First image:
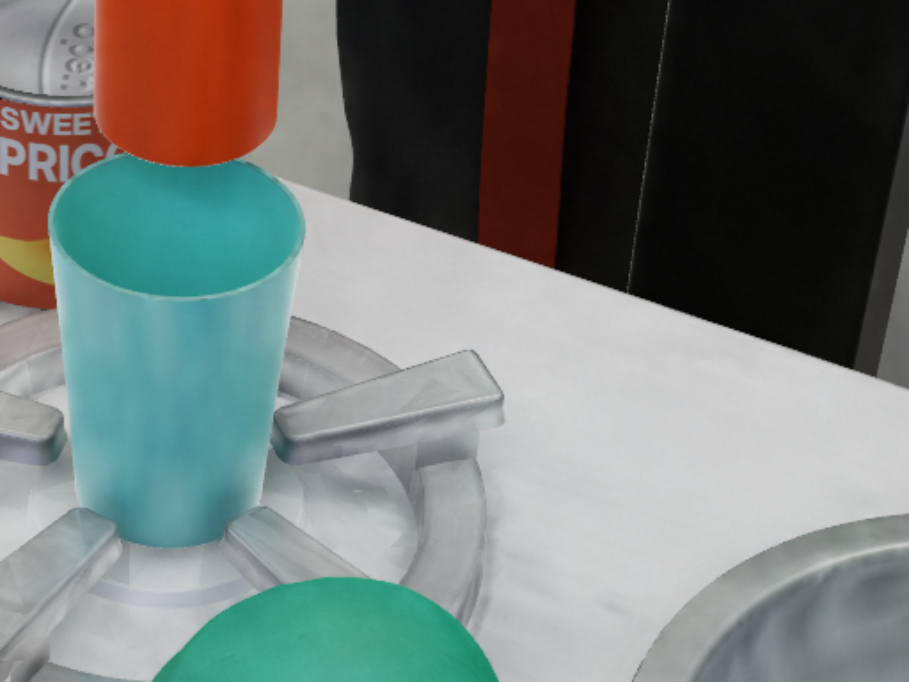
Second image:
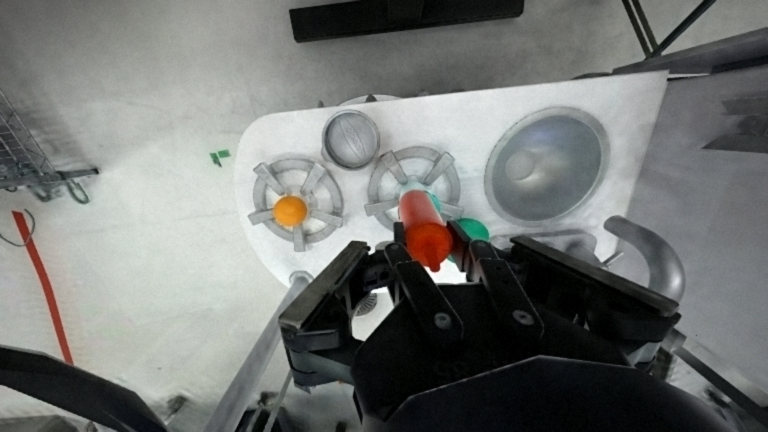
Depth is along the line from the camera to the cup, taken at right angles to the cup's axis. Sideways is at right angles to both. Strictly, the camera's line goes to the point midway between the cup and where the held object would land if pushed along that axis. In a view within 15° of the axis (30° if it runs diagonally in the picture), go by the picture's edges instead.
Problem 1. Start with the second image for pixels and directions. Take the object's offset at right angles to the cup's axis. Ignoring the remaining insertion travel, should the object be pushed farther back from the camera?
Yes.
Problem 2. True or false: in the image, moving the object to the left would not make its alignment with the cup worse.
False
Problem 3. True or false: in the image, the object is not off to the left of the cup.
False
